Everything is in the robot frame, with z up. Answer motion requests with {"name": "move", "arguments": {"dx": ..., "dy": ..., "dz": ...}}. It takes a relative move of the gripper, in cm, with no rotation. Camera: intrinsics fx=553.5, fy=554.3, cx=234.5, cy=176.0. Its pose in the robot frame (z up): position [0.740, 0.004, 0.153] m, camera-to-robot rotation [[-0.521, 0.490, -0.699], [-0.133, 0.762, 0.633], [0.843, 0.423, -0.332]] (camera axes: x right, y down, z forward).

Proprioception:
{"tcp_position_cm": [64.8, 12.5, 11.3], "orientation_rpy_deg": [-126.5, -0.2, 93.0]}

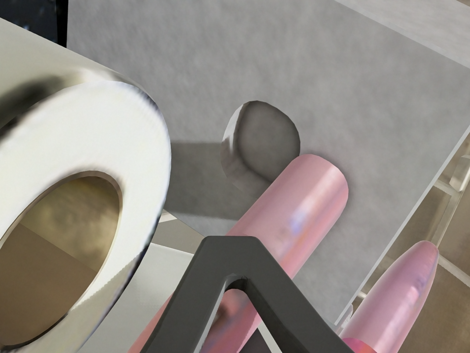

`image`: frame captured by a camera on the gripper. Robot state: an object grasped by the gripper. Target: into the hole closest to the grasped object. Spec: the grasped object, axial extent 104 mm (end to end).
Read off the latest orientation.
[-126.5, -0.2, 93.0]

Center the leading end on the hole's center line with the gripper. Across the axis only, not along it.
{"name": "move", "arguments": {"dx": 0.0, "dy": -0.4, "dz": -2.3}}
